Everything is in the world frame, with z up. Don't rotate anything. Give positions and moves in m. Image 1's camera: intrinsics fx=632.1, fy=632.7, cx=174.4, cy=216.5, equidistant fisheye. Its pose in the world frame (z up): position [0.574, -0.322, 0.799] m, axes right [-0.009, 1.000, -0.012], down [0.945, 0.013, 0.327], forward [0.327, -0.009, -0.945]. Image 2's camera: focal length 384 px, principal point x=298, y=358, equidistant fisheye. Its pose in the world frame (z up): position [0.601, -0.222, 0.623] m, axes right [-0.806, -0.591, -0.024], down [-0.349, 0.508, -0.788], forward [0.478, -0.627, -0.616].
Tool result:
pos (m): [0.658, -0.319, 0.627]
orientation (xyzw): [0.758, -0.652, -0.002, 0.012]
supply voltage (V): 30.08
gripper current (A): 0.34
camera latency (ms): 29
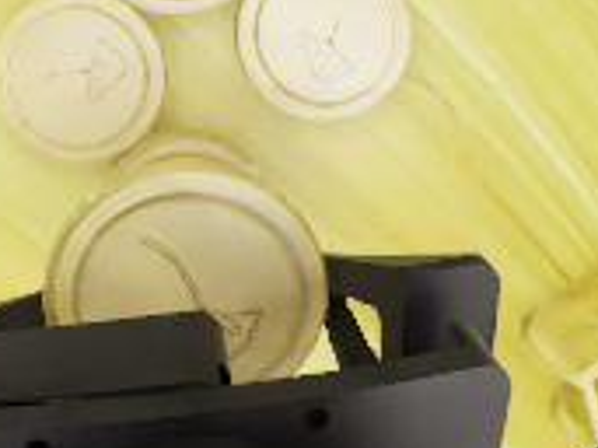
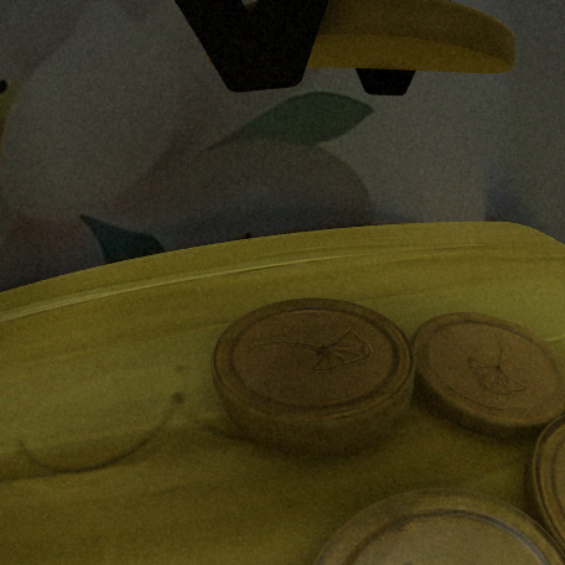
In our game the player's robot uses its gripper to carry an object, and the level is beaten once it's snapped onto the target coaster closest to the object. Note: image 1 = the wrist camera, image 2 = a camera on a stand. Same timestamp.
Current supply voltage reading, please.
30.08 V
